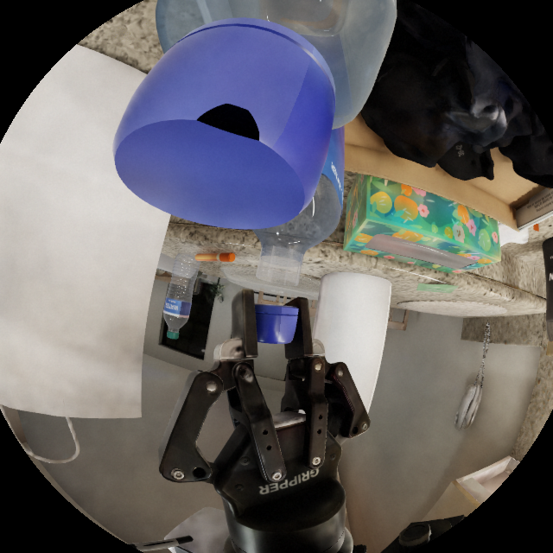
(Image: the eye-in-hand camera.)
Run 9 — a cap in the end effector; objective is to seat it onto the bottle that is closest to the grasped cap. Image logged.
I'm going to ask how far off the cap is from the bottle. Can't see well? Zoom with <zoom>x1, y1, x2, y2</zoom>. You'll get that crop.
<zoom>220, 250, 330, 360</zoom>
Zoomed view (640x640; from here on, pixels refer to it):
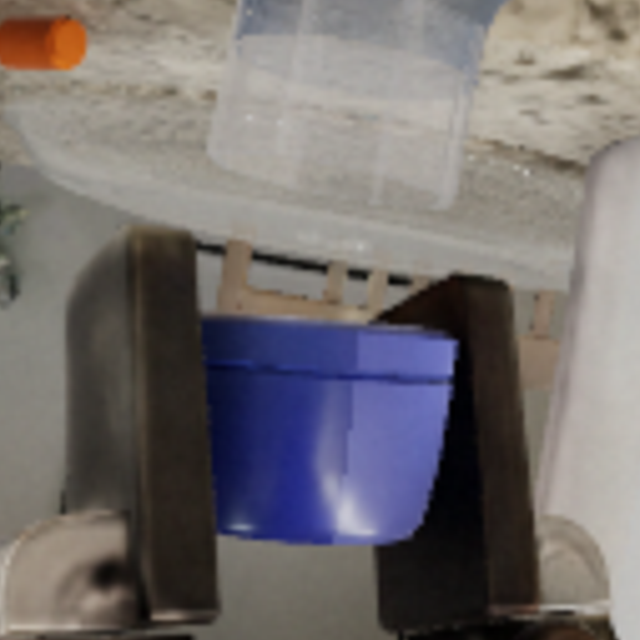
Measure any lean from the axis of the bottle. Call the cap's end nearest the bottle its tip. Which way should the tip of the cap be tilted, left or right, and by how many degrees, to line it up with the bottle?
Right, 7 degrees
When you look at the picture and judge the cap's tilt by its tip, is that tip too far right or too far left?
The tip is too far left.
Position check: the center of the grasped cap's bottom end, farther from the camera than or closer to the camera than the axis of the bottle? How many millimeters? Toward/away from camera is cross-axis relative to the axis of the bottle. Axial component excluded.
Unclear from this view: probably between 3 mm closer and 13 mm farther. I'd look again from closer, or from another side.
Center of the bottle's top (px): (331, 181)
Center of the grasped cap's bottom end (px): (305, 322)
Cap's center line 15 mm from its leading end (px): (294, 464)
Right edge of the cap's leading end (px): (455, 332)
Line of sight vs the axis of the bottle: 82°
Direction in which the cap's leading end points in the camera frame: [0.07, -0.98, 0.17]
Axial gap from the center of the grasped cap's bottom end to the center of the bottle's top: 14 mm
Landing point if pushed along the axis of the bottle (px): (330, 190)
